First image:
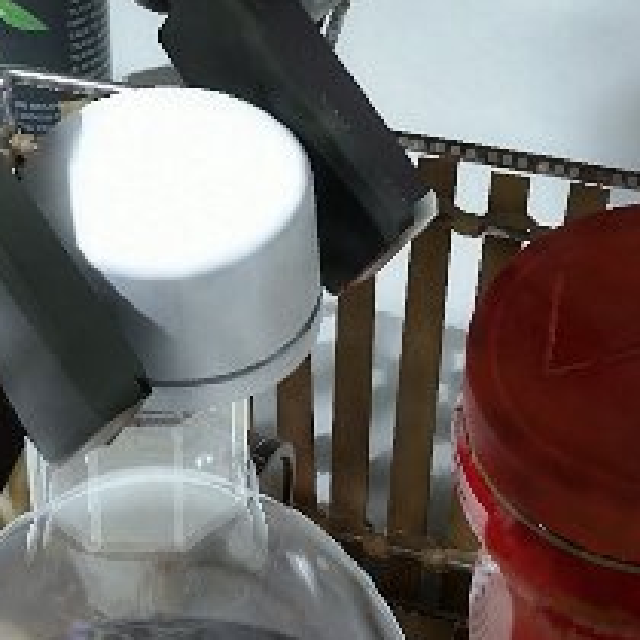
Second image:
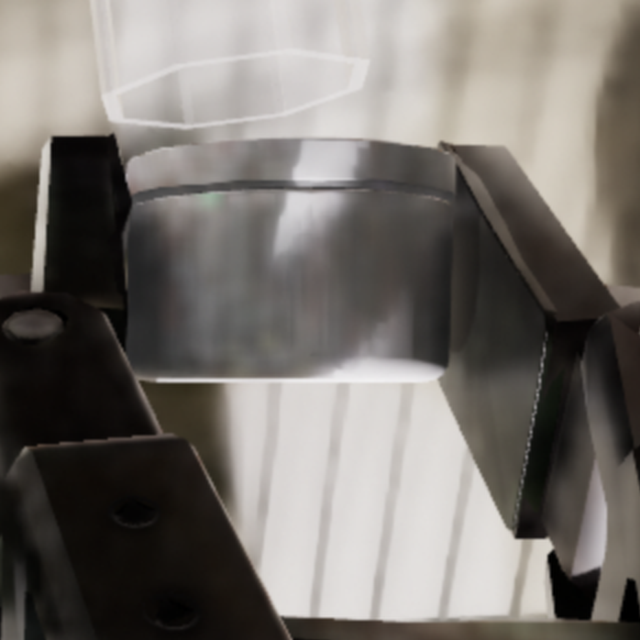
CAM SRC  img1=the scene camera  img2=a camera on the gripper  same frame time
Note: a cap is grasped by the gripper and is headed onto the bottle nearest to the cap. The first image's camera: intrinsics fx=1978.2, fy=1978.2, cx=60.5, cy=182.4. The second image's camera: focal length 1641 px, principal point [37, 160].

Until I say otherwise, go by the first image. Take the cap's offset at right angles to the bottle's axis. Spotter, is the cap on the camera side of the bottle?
No
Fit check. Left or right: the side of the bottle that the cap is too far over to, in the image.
Right
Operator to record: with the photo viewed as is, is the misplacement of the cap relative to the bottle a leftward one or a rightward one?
Rightward
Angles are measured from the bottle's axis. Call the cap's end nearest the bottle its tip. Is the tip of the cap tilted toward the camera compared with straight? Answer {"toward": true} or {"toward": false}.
{"toward": false}
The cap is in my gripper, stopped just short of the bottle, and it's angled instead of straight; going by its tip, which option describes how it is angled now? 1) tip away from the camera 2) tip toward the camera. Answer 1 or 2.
1
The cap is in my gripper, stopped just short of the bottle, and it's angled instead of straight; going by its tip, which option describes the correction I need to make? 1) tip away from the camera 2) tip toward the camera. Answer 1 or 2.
2
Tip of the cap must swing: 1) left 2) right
1
